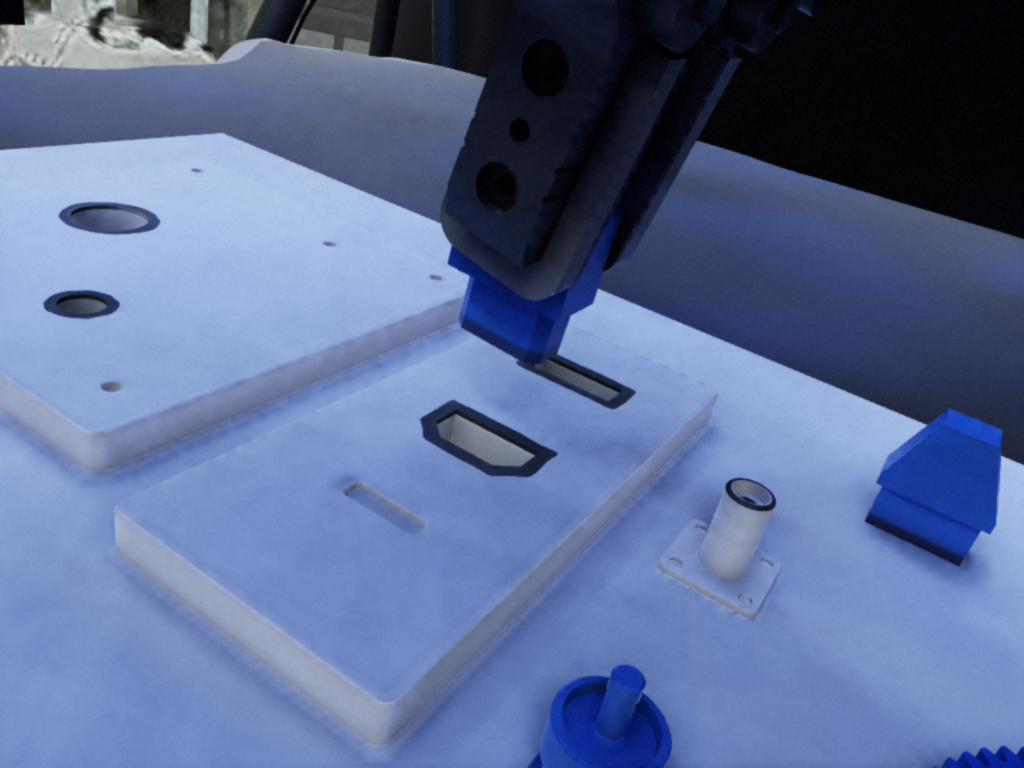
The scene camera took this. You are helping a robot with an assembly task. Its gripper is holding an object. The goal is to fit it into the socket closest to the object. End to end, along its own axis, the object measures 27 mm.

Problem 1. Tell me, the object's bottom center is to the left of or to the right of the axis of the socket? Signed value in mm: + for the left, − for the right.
0.0
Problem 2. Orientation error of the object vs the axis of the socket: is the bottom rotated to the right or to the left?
Left
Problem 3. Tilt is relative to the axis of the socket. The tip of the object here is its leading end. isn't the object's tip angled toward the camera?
no
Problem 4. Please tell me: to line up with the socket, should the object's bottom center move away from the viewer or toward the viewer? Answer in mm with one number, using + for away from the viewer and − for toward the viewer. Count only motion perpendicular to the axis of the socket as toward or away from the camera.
-0.3
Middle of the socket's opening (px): [481, 439]
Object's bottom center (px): [504, 338]
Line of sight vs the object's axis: 62°
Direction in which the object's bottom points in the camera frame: [-0.26, 0.82, 0.51]
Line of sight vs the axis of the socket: 58°
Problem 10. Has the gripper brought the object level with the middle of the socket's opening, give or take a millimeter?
No
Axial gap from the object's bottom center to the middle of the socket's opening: 20.2 mm
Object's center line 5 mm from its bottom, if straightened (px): [510, 311]
